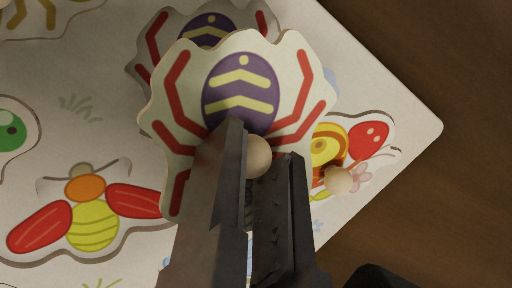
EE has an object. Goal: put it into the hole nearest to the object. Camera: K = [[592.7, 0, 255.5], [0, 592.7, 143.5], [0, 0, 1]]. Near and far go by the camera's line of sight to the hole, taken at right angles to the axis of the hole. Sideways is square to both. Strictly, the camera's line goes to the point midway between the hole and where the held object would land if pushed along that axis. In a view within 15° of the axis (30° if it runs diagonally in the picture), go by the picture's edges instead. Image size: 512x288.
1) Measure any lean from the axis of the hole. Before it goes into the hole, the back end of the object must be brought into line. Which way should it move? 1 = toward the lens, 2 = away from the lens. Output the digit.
2
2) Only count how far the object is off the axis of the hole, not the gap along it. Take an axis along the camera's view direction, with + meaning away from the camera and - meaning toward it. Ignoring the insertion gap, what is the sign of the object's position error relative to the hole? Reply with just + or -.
-
